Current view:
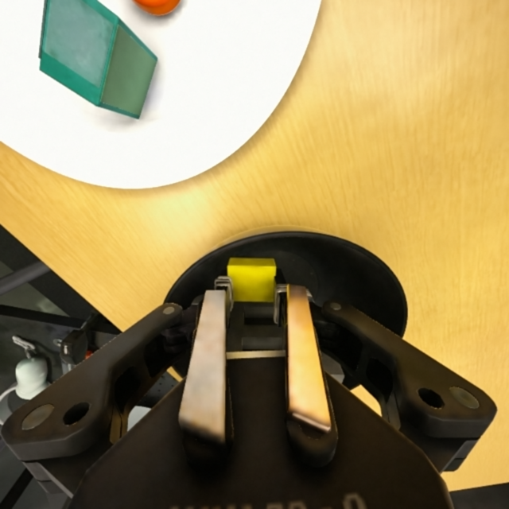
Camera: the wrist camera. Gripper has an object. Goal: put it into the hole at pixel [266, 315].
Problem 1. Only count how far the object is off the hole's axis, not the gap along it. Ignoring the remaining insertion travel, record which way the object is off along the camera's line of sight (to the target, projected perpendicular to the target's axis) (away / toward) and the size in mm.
Toward, 4 mm

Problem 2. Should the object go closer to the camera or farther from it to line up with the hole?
Farther

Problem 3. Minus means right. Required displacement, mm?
-12 mm

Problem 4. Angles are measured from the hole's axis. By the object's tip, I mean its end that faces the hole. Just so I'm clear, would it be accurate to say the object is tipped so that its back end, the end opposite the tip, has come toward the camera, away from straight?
No

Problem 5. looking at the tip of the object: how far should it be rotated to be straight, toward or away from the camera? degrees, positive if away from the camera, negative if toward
+6°

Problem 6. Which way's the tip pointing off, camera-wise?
Toward the camera.
